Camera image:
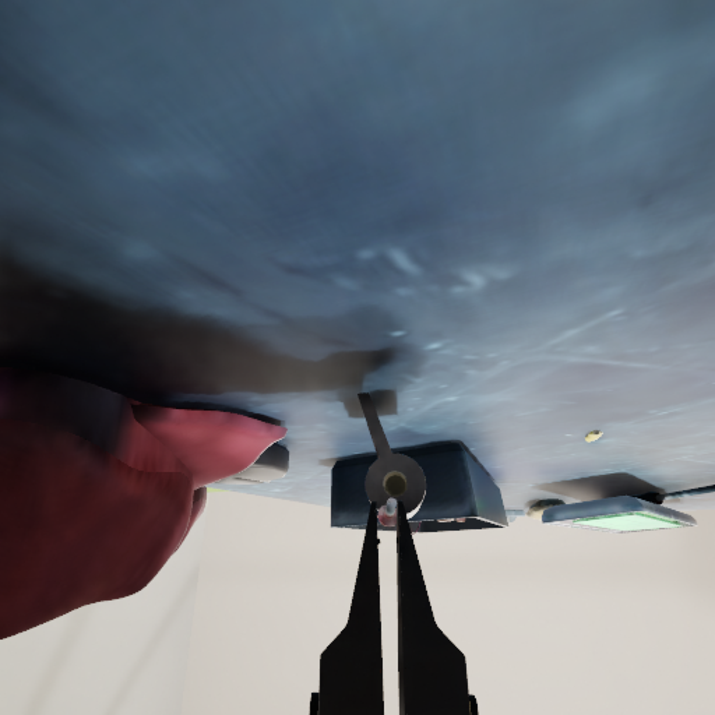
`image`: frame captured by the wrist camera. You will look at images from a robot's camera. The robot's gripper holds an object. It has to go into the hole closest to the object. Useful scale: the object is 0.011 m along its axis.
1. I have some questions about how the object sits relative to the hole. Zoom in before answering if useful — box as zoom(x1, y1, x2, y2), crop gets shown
zoom(330, 460, 470, 600)
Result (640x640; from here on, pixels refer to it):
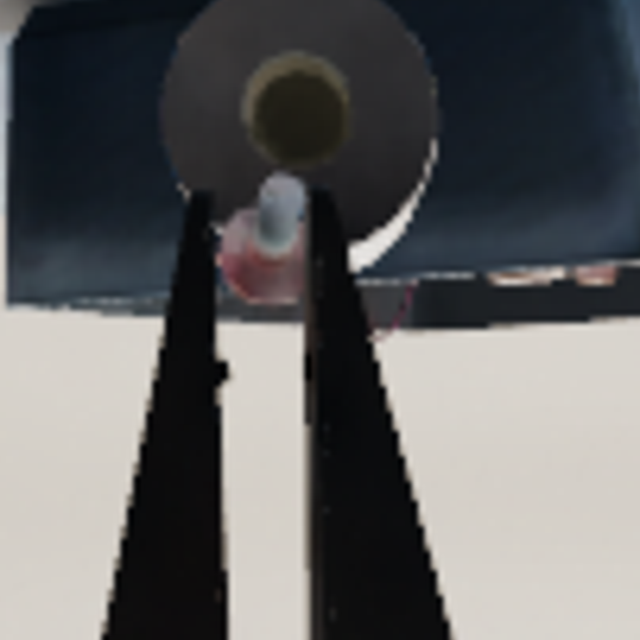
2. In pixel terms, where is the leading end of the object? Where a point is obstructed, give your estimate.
(265, 265)
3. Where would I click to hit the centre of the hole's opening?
(298, 111)
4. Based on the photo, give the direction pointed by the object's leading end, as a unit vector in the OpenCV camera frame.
[-0.04, 0.64, 0.77]
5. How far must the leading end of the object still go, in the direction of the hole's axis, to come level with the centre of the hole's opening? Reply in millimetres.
Unclear when looking along the axis: probably 0 to 14 mm. A look from the side would settle it.
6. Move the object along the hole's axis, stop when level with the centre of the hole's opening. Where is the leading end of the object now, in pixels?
(267, 267)
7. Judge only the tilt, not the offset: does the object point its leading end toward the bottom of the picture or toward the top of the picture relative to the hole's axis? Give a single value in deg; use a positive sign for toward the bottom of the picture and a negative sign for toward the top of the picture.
18
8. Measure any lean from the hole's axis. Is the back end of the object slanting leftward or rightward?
It slants rightward.
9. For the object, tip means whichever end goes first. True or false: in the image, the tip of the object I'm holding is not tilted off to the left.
False
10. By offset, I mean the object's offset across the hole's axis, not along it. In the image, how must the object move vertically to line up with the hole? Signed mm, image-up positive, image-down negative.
+9 mm
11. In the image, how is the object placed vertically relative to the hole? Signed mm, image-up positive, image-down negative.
-9 mm
